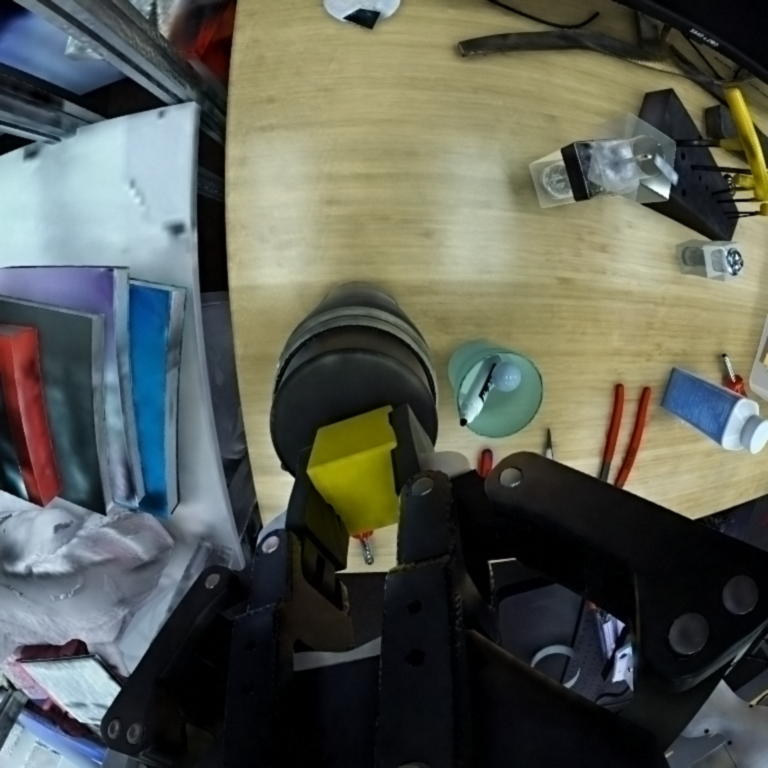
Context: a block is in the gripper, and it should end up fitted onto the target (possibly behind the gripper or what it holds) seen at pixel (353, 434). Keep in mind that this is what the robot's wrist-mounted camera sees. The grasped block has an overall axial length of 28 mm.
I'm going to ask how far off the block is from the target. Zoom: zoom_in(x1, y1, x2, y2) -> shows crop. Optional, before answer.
zoom_in(200, 240, 580, 620)
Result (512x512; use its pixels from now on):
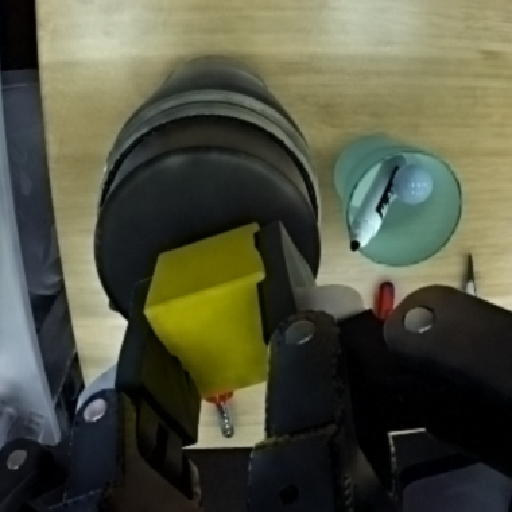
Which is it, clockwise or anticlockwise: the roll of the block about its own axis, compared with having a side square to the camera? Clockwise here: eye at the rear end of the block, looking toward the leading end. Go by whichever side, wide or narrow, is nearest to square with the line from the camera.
anticlockwise
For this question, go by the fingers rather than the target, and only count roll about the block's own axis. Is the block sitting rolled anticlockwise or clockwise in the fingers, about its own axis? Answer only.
clockwise
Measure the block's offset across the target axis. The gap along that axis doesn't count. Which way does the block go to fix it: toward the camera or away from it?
Toward the camera, 0.7 mm.
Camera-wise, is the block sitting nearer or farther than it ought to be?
farther
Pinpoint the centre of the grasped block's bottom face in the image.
[226, 281]
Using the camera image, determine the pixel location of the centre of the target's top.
[206, 261]
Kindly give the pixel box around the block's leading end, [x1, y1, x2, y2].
[157, 218, 291, 337]
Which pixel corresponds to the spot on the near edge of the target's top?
[207, 151]
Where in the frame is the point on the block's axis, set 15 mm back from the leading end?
[227, 311]
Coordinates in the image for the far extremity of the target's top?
[206, 353]
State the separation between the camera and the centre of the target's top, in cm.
14.5 cm
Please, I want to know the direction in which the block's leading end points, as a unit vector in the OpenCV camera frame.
[-0.05, -0.32, 0.95]
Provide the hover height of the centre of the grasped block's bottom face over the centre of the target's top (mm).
9.9
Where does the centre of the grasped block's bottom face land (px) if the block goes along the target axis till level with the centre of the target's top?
[225, 264]
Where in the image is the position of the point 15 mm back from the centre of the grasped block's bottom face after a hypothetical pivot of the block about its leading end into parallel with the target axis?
[227, 311]
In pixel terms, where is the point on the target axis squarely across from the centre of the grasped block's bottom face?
[205, 278]
